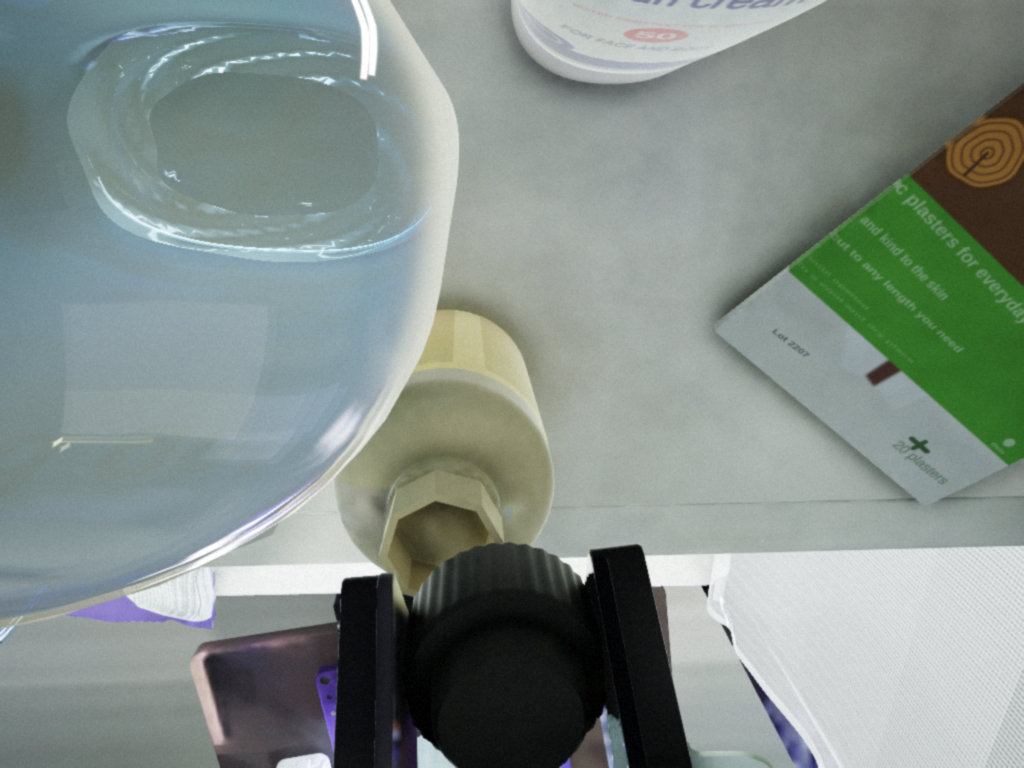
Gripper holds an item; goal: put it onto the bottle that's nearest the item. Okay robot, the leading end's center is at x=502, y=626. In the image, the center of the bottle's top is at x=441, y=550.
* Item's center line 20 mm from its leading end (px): x=510, y=720
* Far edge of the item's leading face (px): x=502, y=707
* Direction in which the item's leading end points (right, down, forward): [-0.06, -0.26, 0.96]

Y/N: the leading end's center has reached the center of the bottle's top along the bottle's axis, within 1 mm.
No
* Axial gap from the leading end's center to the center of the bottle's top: 26.6 mm
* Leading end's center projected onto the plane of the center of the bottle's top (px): x=495, y=537
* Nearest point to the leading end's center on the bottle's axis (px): x=436, y=642

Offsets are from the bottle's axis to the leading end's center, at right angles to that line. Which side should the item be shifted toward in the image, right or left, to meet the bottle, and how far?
Left, 9.5 mm

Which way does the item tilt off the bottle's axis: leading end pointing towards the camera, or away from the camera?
Away

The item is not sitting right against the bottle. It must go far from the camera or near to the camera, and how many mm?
Far from the camera, by 2.3 mm.

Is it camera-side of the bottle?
Yes.
